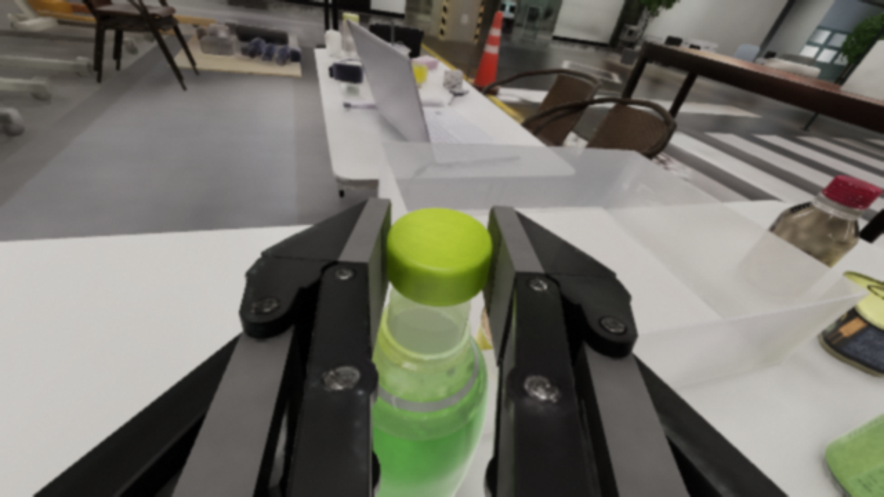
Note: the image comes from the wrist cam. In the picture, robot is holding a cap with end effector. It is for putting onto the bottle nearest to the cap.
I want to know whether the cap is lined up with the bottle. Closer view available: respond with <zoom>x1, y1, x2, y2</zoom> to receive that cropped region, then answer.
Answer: <zoom>360, 180, 510, 330</zoom>
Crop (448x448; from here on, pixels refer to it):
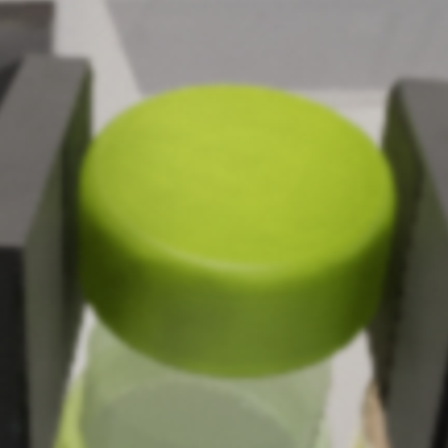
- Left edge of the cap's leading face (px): (81, 243)
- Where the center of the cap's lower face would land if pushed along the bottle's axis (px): (216, 342)
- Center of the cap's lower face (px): (231, 263)

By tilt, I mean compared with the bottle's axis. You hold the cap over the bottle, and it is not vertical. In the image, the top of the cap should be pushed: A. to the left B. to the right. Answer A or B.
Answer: B

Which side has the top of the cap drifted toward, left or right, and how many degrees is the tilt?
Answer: Left, 3.9°

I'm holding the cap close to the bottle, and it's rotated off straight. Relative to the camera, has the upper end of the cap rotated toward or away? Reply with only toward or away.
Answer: toward

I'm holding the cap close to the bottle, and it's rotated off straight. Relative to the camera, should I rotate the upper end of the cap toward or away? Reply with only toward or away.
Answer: away
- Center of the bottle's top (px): (211, 354)

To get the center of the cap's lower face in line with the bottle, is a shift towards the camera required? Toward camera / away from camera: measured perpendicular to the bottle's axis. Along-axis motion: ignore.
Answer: Yes
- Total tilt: 5.0°
